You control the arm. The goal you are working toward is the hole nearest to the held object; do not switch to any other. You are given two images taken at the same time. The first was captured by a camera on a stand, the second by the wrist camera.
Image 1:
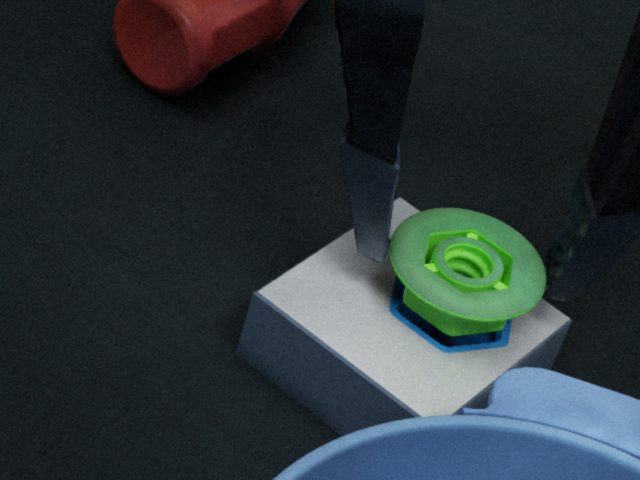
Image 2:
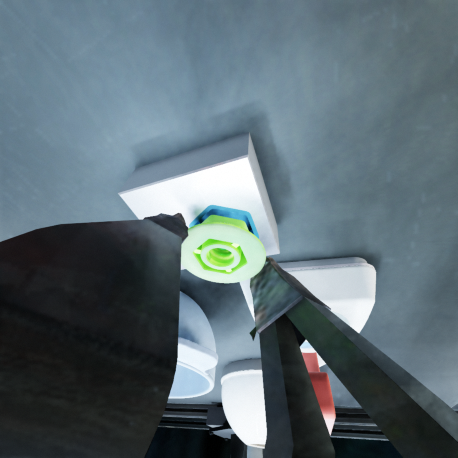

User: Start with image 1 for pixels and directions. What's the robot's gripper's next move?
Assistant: It's lined up and straight, so slide it straight in.
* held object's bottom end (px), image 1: (455, 297)
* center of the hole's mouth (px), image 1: (452, 305)
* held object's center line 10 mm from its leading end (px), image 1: (466, 266)
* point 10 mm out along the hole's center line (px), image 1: (463, 275)
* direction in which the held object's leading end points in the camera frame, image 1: [-0.21, 0.73, 0.65]
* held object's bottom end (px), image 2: (223, 237)
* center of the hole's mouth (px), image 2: (224, 232)
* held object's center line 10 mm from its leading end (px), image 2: (220, 254)
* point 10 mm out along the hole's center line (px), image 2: (222, 248)
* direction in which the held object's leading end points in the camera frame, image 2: [0.10, -0.68, 0.73]
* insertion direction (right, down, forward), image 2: [0.08, -0.69, 0.72]
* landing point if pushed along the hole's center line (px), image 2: (224, 232)
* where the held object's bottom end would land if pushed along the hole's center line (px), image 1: (452, 306)

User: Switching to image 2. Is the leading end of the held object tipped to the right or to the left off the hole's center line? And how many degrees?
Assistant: 1° right

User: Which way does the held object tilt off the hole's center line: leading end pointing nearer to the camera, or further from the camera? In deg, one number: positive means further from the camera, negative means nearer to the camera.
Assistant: 0
